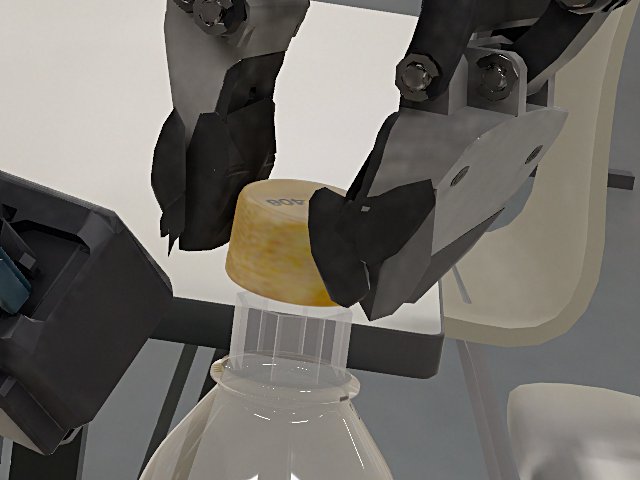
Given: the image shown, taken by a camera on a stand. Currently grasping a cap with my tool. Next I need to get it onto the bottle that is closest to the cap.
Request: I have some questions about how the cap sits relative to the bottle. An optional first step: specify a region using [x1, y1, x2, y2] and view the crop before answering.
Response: [190, 180, 390, 380]
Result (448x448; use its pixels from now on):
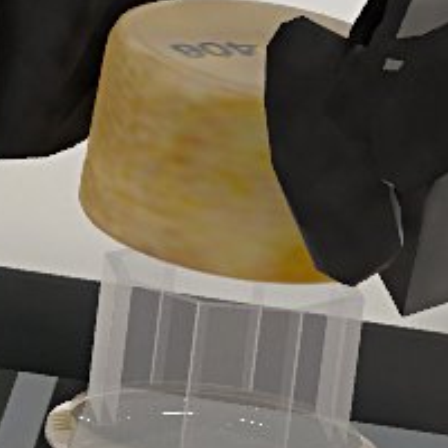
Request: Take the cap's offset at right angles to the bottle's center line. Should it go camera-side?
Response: Yes.
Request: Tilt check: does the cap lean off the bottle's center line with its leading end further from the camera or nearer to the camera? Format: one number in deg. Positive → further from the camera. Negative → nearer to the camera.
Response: 5
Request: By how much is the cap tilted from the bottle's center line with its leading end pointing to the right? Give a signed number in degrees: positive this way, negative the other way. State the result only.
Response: -2
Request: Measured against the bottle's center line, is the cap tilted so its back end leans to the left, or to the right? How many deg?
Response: Right, 2°
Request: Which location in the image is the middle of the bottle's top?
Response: x=233, y=274
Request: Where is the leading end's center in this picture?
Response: x=237, y=225
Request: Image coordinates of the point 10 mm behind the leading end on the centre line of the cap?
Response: x=256, y=121
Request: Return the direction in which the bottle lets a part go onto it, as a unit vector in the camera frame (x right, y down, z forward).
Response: [-0.13, 0.96, 0.23]
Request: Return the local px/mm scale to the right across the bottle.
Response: 11.3
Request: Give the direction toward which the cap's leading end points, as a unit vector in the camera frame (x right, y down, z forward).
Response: [-0.17, 0.93, 0.32]
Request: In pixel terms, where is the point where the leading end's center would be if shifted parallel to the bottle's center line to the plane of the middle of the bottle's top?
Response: x=233, y=259
